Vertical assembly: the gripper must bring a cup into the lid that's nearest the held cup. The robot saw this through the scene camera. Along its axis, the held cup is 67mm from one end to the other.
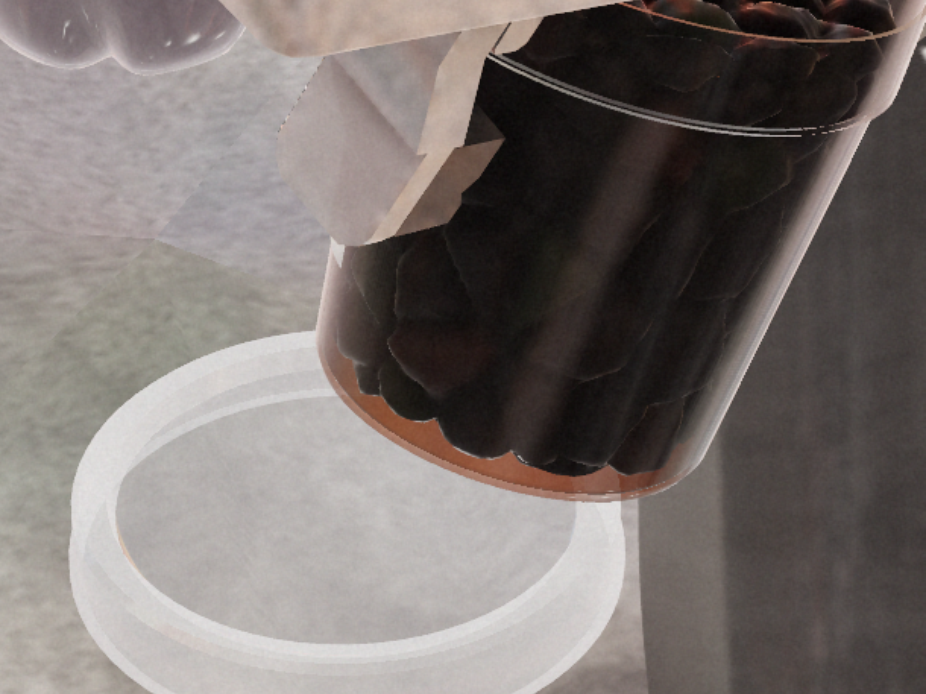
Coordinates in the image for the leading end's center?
[508, 396]
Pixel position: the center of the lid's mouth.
[345, 488]
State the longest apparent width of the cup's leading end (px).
404 px
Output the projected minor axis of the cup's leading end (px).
179 px
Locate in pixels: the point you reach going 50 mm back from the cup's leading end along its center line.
[624, 40]
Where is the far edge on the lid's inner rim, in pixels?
[347, 344]
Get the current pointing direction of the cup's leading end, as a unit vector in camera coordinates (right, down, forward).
[-0.24, 0.85, 0.48]
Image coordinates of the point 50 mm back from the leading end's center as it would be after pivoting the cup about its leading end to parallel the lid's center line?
[511, 60]
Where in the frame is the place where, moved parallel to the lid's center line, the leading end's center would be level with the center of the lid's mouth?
[507, 451]
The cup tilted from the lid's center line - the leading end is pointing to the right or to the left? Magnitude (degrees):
Left, 16°
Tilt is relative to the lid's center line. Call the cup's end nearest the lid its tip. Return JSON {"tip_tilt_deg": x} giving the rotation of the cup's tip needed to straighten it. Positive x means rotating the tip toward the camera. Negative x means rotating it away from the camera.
{"tip_tilt_deg": -10}
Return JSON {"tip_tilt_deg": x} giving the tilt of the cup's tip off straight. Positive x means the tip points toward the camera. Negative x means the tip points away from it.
{"tip_tilt_deg": 10}
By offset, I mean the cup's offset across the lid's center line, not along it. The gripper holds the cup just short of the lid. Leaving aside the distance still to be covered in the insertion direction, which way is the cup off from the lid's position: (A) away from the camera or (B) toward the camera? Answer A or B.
A
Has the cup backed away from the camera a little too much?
Yes
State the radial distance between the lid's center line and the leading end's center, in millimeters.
22 mm
